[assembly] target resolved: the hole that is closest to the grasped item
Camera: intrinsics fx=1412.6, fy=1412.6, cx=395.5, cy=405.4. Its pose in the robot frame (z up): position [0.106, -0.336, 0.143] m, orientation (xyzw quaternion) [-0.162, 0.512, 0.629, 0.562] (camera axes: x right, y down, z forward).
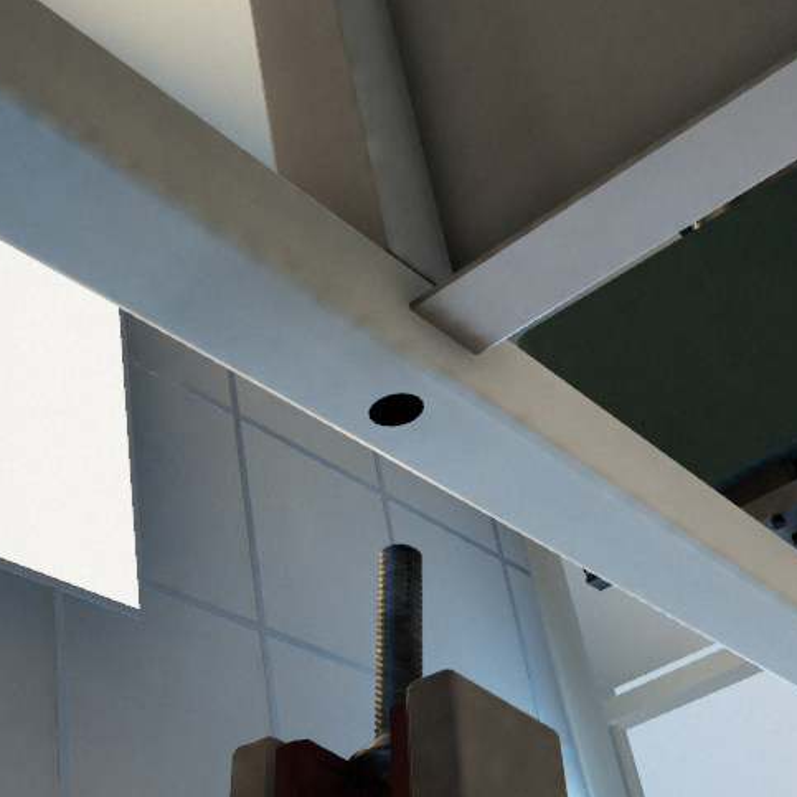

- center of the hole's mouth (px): [396, 409]
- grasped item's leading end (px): [400, 552]
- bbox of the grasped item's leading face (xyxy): [378, 540, 422, 565]
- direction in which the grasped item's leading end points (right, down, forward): [0.01, -0.76, 0.65]
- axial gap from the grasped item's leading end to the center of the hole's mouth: 17.4 mm
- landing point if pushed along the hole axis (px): [375, 422]
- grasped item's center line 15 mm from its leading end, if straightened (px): [423, 679]
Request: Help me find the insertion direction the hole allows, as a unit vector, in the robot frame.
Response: [0.96, 0.27, 0.00]
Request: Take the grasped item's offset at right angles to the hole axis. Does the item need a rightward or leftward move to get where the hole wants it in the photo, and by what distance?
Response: Rightward, 2.6 mm
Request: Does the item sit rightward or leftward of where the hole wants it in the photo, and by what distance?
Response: Leftward, 2.6 mm
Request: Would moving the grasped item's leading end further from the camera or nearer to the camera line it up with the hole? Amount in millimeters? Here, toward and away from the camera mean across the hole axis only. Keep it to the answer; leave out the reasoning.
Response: nearer, 1.7 mm
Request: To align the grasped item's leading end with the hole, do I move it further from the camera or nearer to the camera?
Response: nearer
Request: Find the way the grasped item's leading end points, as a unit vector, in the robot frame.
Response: [0.90, 0.42, -0.08]
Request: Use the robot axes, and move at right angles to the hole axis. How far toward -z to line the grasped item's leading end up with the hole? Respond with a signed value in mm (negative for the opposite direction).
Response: 3.1
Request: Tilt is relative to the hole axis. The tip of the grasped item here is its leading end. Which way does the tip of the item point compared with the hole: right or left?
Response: Right
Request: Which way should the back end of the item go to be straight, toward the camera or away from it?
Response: Away from the camera, by 5°.
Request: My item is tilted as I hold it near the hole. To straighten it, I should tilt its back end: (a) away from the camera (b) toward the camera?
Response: a
